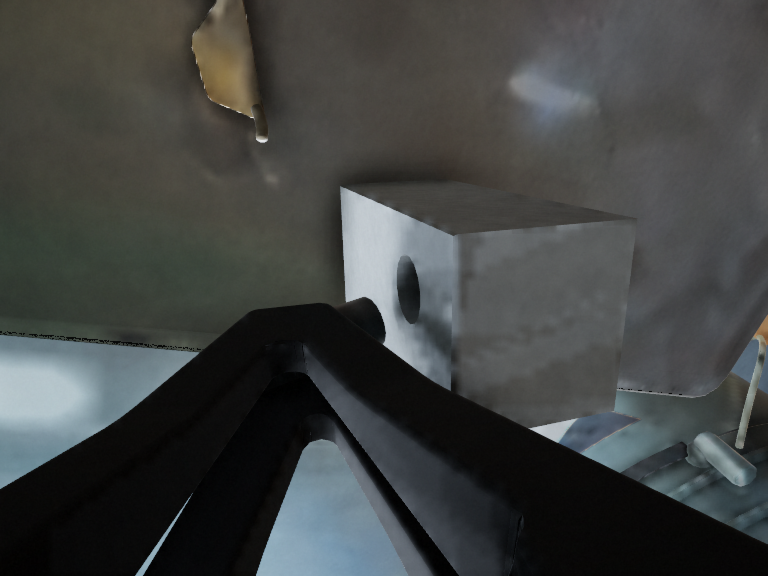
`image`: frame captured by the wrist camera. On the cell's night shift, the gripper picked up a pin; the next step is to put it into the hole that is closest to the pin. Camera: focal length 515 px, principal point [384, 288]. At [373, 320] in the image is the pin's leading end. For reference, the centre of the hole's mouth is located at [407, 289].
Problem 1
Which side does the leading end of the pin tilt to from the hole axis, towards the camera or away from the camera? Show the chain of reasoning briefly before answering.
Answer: Leading end at [373, 320]
10 mm back along its center line: [325, 338]
If it were straight, that would be at [321, 327]
The difference has a component of 1.4 px towards the camera
At about 0.85 px/mm, that's 1.4 / 0.85 = 1.6 mm
Its tail end leans asin(1.6 / 10) = 9° that way, so its leading end points away from the camera
So: away

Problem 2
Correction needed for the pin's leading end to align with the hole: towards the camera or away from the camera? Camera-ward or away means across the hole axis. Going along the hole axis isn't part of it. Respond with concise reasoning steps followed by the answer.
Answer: Leading end at [373, 320], hole at [407, 289]
Gap along the axis ≈ 4.9 mm
Pushed straight in, it lands at [398, 317]
Its miss has a component of 12.4 px away from the camera
Scale that way ≈ 1.66 px/mm
Offset = 12.4 / 1.66 = 7.5 mm
So: towards

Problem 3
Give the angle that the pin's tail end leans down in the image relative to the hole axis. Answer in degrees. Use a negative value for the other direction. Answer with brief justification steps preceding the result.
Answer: Leading end at [373, 320]
10 mm back along its center line: [325, 338]
If it were straight, that would be at [321, 327]
The difference has a component of 10.5 px down in the image
At about 5.54 px/mm, that's 10.5 / 5.54 = 1.9 mm
Its tail end leans asin(1.9 / 10) = 11° that way, so its leading end points up in the image
So: 11

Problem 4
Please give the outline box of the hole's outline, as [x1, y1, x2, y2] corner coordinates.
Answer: [396, 254, 420, 324]

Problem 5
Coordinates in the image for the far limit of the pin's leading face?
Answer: [363, 322]

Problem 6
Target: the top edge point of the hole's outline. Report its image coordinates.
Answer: [403, 254]

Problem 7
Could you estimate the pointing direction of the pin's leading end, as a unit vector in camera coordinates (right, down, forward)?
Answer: [0.86, -0.28, 0.43]
